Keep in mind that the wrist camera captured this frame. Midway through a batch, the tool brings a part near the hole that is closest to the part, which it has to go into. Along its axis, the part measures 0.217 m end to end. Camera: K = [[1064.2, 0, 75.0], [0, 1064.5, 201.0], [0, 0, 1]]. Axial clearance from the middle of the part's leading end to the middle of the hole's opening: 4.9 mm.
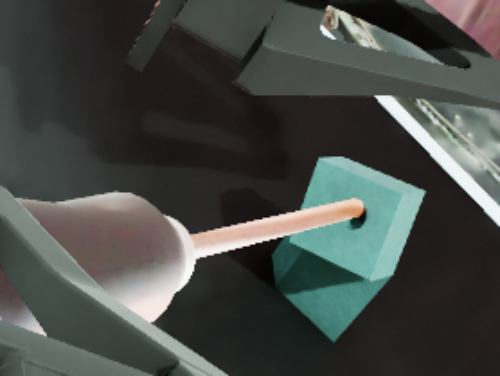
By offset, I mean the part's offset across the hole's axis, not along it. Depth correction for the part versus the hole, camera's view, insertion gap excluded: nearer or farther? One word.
farther
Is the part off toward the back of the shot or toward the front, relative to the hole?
Toward the front
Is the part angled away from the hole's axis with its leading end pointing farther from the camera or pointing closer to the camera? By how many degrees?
Farther, 1°
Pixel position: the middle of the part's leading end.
(355, 207)
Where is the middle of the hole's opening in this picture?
(352, 214)
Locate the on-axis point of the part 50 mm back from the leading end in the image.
(280, 220)
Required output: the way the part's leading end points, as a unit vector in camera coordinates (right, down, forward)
[0.61, -0.06, 0.79]
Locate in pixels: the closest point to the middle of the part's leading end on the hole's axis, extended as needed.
(345, 215)
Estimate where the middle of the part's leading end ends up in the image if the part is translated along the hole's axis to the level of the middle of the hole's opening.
(361, 206)
